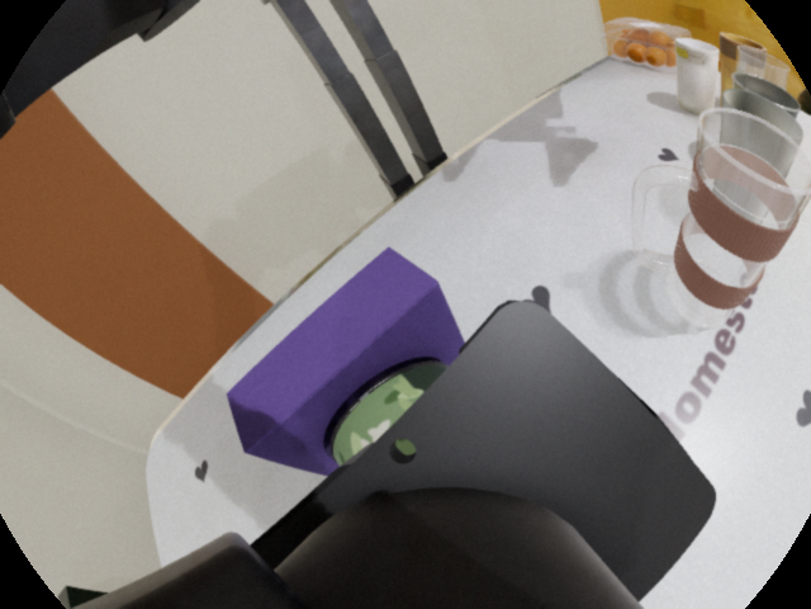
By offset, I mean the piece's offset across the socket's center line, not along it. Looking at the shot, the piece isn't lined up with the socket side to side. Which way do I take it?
Left
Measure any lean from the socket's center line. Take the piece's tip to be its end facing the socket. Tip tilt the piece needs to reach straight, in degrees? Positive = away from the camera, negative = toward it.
-3.3°
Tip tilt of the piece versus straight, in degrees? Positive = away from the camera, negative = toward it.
+3.3°
